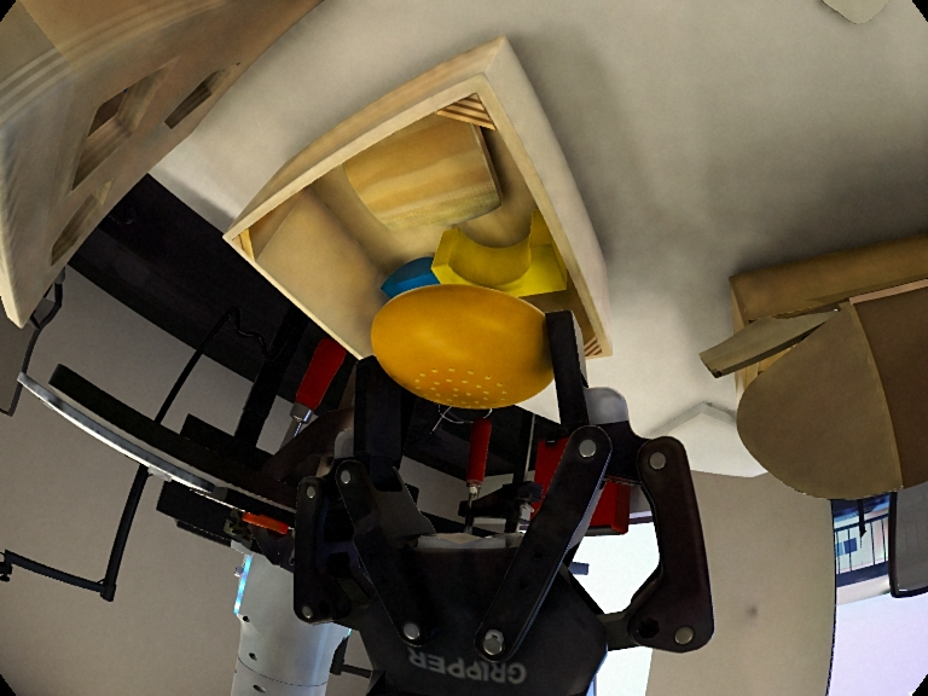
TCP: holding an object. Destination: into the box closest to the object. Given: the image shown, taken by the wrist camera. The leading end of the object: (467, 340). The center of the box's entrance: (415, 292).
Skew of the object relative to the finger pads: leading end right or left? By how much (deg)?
Right, 7°
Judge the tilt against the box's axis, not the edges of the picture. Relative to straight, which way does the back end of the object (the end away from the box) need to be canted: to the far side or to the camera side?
Camera side
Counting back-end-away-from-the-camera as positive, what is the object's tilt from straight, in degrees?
4 degrees
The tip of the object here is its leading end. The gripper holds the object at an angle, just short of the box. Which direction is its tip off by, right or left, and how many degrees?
Left, 3 degrees
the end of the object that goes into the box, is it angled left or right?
left
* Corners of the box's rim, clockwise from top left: (231, 240), (476, 91), (603, 352), (392, 382)
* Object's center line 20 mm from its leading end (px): (460, 389)
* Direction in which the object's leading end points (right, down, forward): [0.13, -0.86, 0.49]
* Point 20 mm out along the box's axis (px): (402, 331)
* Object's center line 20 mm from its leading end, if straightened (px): (458, 387)
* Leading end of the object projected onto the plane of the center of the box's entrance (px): (475, 303)
